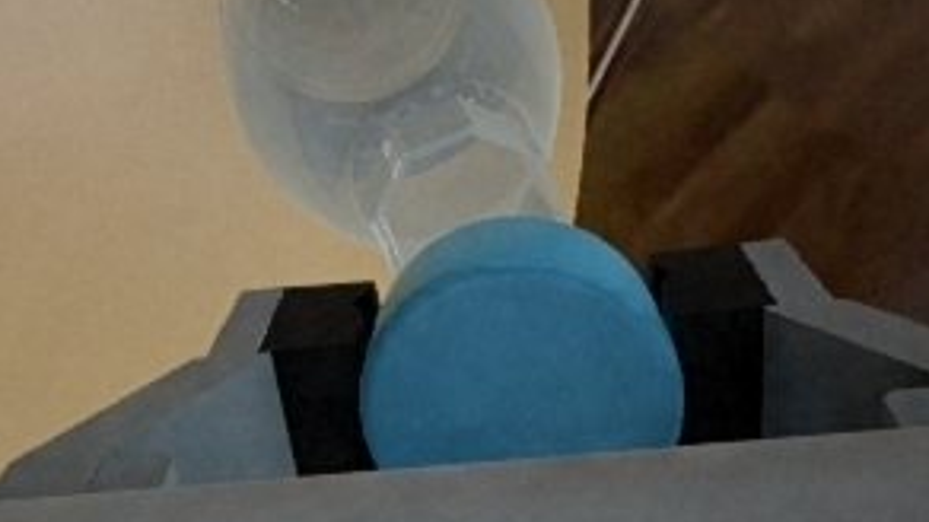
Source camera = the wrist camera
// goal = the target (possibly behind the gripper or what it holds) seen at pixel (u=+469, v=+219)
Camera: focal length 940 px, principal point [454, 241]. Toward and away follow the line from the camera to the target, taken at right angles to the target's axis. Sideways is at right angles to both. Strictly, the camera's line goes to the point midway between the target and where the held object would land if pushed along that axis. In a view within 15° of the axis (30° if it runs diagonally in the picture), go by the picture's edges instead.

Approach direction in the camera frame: [-0.20, -0.43, 0.88]

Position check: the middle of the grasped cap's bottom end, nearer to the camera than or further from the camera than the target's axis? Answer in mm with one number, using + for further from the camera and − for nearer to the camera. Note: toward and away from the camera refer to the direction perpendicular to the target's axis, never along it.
4.5

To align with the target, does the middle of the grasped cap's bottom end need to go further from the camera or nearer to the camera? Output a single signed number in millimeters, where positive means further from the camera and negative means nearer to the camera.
-4.5
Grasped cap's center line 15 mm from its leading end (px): [520, 414]
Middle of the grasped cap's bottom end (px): [516, 348]
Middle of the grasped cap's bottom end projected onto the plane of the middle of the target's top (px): [470, 252]

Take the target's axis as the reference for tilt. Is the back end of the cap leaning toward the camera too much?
Yes

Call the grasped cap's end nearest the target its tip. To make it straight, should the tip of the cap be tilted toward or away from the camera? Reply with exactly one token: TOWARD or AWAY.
TOWARD

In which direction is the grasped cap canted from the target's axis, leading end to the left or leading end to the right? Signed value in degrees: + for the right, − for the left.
9

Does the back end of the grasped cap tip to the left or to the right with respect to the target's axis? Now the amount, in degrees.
Left, 9°
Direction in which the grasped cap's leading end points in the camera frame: [0.04, -0.31, 0.95]
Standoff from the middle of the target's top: 23.7 mm
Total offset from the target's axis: 4.9 mm
